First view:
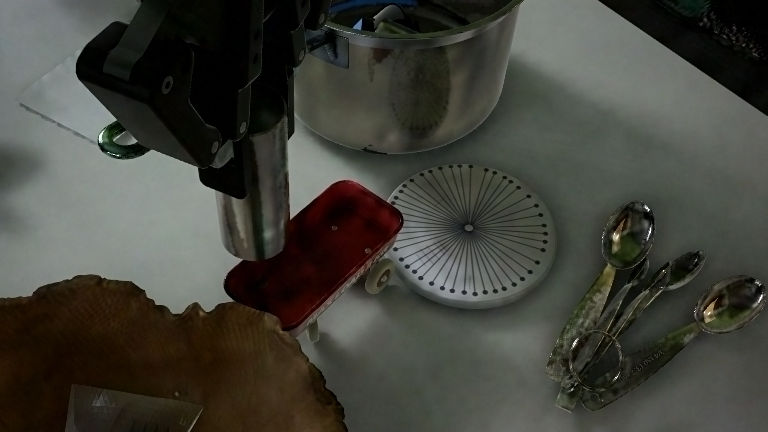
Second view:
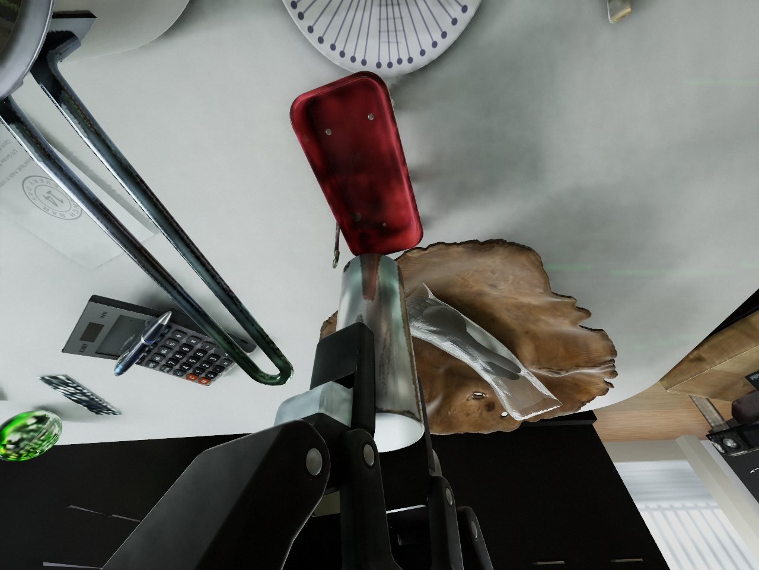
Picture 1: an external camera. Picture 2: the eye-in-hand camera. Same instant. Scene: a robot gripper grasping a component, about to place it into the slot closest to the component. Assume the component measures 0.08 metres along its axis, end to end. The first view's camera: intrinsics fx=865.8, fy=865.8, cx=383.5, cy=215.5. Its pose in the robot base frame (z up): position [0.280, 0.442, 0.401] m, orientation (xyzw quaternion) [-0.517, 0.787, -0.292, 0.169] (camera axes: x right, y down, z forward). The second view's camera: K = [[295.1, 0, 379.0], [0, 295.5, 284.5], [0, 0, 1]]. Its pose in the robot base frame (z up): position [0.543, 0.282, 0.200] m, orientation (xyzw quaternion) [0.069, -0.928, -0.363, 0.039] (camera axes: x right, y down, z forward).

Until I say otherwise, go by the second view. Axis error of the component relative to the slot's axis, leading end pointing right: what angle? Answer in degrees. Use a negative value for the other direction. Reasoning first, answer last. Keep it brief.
Leading end at (372, 277)
50 mm back along its center line: (373, 356)
If it were straight, that would be at (372, 358)
The difference has a component of 1.3 px right
At about 2.47 px/mm, that's 1.3 / 2.47 = 0.5 mm
Its rear end leans asin(0.5 / 50) = 1° that way, so its leading end points left
So: -1
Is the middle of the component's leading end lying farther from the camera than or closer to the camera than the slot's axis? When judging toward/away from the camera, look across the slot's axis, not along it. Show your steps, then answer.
The second view: leading end at (372, 277), slot at (365, 185)
The first view: leading end at (255, 233), slot at (316, 249)
Let g be the gap along the axis, d the offset away from the second view's camera, and s the offset to the right in the second view
s ≈ 3.8 mm
In the second view it looks 45.9 mm out along the axis: 0.41 g + 0.91 d - 0.02 s = 45.9
In the first view it looks 8.4 mm out along the axis: 0.6 g - 0.36 d - 0.71 s = 8.4
Solving: g = 38.4 mm, d = 33.2 mm
So: Farther
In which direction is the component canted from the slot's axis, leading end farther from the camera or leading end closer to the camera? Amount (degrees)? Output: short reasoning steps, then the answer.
If it were straight, the component would be seen about 41° from end-on
It's seen about 40° from end-on
Its rear end leans 41 - 40 = 1° closer to the camera, so its leading end points farther from the camera
So: Farther, 1 degree
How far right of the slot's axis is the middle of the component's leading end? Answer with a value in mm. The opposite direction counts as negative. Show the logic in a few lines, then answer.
Leading end at (372, 277), slot at (365, 185)
Gap along the axis ≈ 38.1 mm
Pushed straight in, it lands at (371, 237)
Its miss has a component of 6.4 px right
Scale that way ≈ 1.7 px/mm
Offset = 6.4 / 1.7 = 3.8 mm
So: 3.8
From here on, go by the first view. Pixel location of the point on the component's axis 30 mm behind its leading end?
(252, 191)
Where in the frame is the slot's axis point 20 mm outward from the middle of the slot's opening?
(315, 225)
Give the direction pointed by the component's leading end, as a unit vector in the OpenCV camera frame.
[-0.07, 0.64, 0.77]
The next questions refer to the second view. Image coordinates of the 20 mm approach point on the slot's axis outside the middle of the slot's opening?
(365, 203)
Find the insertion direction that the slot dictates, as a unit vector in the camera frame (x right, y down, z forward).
[-0.02, -0.68, 0.73]
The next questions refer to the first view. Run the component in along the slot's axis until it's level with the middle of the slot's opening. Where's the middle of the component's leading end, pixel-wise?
(261, 280)
